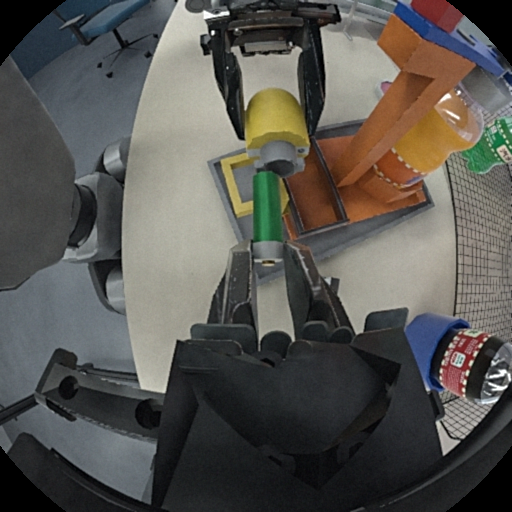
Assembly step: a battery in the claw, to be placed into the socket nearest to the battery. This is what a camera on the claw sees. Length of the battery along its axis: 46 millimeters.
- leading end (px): [265, 177]
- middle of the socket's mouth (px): [279, 169]
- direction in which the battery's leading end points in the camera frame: [-0.02, -0.99, 0.14]
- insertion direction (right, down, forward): [-0.03, -0.99, 0.16]
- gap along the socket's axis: 0.0030 m
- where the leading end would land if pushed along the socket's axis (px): [265, 172]
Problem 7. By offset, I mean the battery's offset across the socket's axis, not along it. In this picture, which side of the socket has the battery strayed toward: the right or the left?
It has strayed toward the left.
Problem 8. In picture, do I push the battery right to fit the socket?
Yes
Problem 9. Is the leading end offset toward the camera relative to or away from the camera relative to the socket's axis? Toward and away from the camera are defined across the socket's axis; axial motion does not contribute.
away
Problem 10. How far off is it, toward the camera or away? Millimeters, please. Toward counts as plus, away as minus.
-2.5 mm
